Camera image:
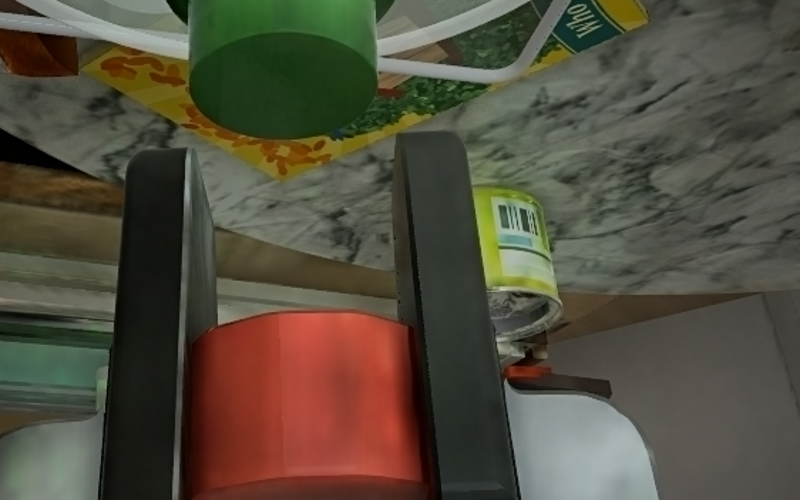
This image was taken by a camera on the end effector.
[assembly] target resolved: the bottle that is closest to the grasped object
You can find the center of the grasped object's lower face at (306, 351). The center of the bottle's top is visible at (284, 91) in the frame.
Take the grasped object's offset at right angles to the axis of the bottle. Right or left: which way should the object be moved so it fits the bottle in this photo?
left
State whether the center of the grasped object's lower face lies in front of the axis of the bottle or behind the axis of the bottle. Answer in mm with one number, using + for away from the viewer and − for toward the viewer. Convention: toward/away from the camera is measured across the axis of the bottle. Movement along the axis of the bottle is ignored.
7.3
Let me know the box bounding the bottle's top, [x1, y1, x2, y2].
[189, 31, 378, 141]
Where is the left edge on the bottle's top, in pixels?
(188, 94)
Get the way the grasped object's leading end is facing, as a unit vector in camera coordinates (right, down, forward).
[-0.04, -0.86, 0.51]
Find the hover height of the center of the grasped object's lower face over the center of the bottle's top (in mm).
26.4 mm
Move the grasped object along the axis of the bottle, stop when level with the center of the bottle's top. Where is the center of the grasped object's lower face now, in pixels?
(298, 127)
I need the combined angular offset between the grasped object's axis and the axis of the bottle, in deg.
0°
